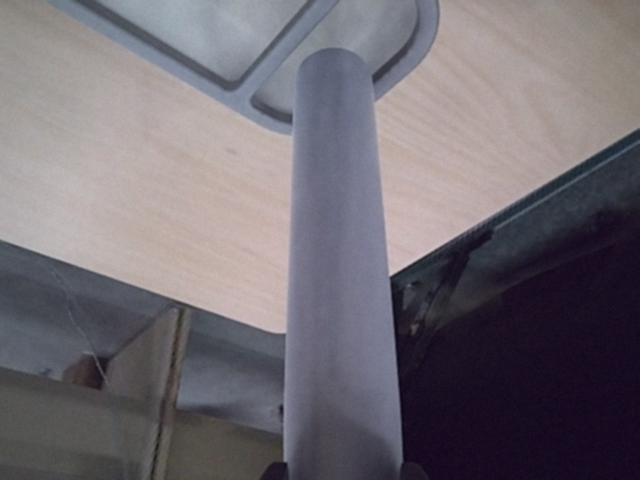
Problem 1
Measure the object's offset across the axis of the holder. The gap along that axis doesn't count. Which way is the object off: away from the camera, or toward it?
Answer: away
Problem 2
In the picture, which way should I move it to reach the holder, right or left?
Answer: right
